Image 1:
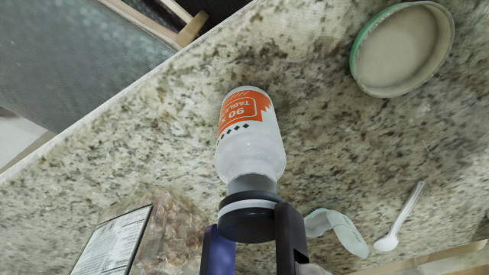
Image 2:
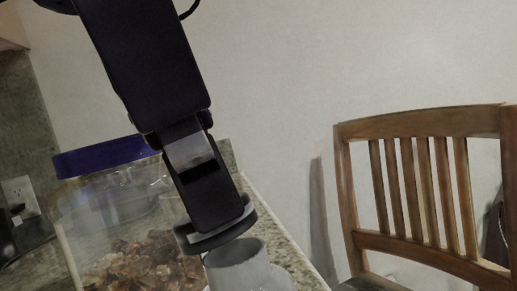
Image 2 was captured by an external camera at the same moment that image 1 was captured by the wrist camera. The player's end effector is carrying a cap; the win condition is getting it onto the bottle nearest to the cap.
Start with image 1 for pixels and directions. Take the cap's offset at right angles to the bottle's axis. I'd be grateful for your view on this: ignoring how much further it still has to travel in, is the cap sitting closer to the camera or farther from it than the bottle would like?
farther
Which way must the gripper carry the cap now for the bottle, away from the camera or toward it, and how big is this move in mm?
Toward the camera, 4 mm.
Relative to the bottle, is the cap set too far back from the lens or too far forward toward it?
Too far back from the lens, 4 mm.
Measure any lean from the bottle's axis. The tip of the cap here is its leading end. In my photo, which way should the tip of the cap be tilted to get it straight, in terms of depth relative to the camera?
Away from the camera
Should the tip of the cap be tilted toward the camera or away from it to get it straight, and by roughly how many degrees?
Away from the camera, 10°
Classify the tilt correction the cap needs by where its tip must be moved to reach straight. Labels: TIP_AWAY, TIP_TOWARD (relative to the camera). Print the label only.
TIP_AWAY
